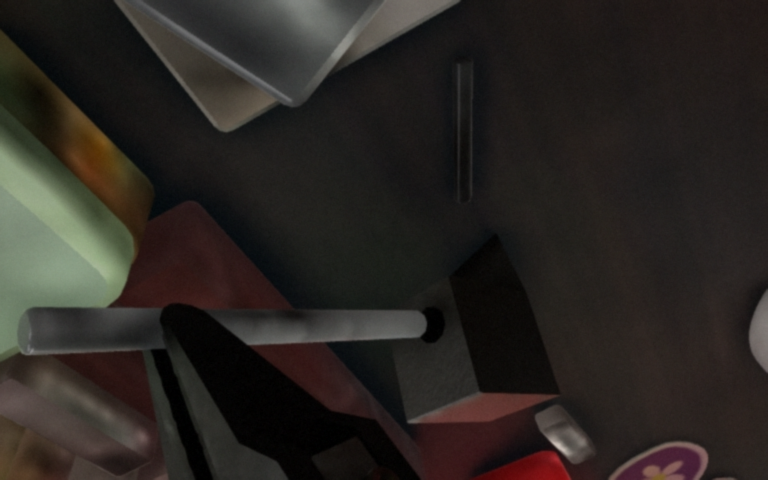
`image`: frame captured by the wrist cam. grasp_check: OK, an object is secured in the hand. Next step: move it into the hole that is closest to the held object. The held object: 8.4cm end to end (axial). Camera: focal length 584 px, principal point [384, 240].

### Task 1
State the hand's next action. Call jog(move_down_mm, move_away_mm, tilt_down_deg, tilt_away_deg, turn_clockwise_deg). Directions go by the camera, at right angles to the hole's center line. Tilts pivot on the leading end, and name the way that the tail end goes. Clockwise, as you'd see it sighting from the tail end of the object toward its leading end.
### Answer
jog(-0.3, -2.4, -5, 6, 0)
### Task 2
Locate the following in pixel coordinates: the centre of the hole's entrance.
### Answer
[430, 324]
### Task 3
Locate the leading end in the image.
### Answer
[417, 324]
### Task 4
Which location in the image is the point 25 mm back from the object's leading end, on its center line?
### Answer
[342, 325]
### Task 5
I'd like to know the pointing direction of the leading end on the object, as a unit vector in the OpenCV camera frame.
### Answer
[0.67, 0.10, 0.74]
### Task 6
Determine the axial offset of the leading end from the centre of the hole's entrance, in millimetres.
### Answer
2
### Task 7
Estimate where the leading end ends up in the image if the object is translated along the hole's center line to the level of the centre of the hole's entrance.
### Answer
[423, 324]
